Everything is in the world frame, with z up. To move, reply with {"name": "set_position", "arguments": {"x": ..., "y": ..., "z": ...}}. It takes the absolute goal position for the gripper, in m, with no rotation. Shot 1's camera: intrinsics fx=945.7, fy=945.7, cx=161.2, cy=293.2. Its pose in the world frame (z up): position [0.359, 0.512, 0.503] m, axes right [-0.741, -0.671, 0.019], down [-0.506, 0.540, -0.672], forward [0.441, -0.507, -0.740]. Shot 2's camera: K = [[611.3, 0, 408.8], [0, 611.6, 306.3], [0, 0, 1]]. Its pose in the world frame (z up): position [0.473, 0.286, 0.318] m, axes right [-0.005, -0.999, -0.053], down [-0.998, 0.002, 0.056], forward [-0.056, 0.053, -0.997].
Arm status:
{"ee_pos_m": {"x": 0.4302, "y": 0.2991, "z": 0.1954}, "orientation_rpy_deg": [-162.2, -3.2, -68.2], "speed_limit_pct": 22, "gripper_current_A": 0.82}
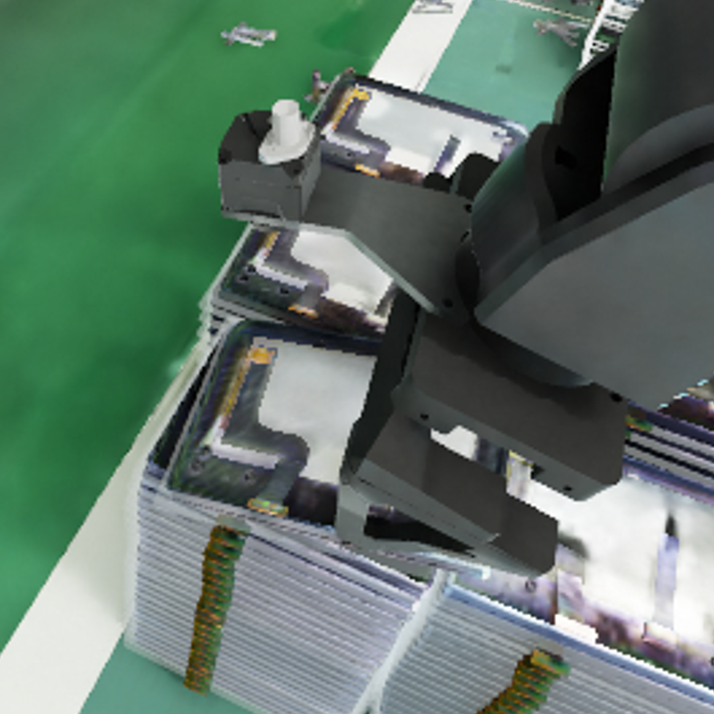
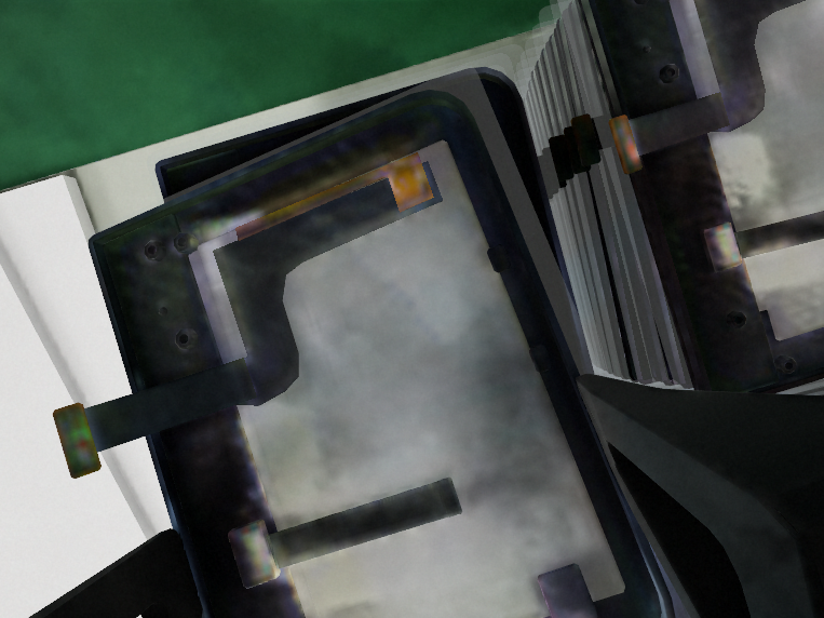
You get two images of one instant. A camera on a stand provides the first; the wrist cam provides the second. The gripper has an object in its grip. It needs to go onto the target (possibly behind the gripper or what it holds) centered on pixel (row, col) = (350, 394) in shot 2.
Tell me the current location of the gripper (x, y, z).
{"x": 0.4302, "y": 0.2991, "z": 0.1954}
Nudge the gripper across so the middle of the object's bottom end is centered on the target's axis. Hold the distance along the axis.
{"name": "set_position", "arguments": {"x": 0.4430, "y": 0.2941, "z": 0.1954}}
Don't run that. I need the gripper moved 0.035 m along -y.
{"name": "set_position", "arguments": {"x": 0.4302, "y": 0.2641, "z": 0.1954}}
